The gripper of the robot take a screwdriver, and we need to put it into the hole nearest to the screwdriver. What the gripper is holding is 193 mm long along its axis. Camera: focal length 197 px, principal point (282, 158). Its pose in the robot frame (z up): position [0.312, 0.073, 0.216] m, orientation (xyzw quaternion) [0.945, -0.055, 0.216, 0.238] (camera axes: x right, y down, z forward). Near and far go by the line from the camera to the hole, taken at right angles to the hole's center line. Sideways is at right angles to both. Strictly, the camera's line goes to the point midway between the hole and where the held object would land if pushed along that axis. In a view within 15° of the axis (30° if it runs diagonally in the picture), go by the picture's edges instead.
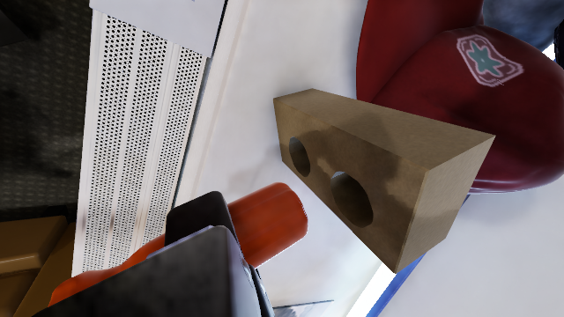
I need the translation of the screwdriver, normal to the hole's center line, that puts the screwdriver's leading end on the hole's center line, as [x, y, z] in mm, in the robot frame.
[0.8, -5.9, 6.0]

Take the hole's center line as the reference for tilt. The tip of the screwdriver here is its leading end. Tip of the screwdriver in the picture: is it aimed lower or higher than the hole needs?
higher

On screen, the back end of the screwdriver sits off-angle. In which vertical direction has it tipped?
Down

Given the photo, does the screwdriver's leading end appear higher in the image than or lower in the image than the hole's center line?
higher

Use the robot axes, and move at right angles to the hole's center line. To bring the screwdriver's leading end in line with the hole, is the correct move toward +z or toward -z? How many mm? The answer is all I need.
6.0 mm +z

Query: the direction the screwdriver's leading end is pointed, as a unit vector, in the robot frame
[0.99, 0.16, -0.06]

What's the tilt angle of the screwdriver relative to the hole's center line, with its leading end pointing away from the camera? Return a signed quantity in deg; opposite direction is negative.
1.5
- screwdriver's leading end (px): (295, 205)
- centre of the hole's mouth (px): (349, 199)
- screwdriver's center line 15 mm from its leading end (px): (267, 220)
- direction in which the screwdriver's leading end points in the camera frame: [0.86, -0.37, 0.35]
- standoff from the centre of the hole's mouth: 28.1 mm
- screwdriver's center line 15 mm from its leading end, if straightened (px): (267, 219)
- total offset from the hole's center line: 8.4 mm
